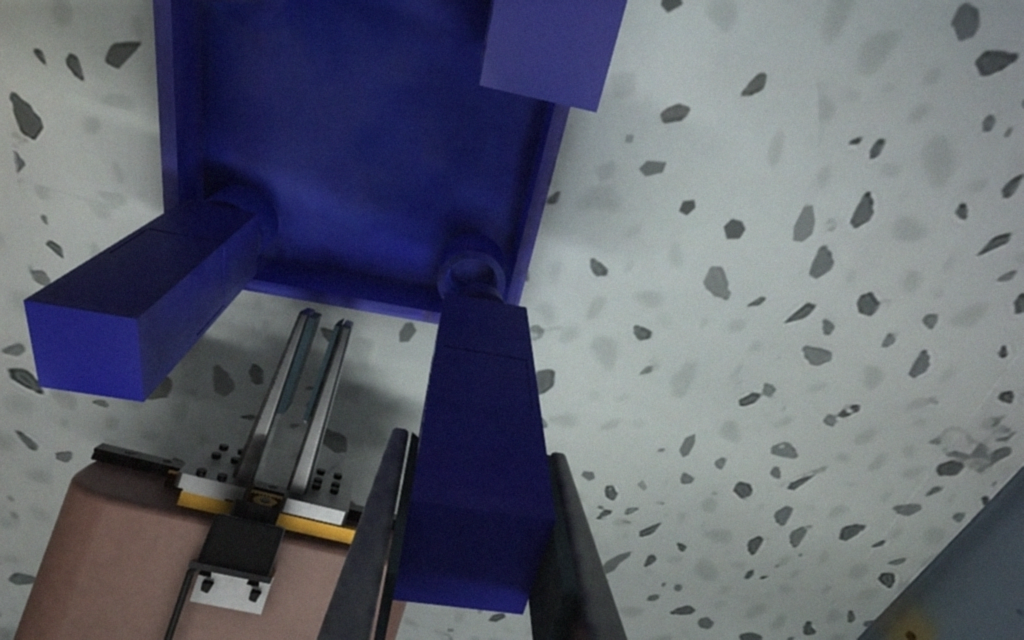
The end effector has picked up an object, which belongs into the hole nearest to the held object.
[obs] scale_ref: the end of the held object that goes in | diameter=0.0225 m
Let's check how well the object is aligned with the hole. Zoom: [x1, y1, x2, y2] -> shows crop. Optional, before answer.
[310, 150, 610, 450]
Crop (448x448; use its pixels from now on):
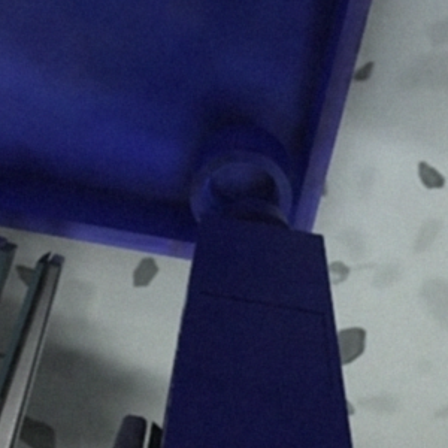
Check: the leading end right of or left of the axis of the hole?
Right
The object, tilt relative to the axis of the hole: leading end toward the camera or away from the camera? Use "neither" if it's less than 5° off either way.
neither
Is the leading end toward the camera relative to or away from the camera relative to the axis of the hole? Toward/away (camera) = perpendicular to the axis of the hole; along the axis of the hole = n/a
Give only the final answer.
Toward
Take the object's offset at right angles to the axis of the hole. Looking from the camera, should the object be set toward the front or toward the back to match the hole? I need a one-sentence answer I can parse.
It should be set toward the back.
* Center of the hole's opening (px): (240,198)
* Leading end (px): (251,232)
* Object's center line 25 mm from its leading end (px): (250,276)
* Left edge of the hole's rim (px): (201,197)
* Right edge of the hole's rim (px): (280,200)
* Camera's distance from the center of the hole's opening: 27.5 cm
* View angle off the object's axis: 25.7°
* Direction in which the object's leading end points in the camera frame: [-0.04, -0.46, 0.89]
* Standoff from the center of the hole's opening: 41.1 mm
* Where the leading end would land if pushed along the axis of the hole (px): (252,173)
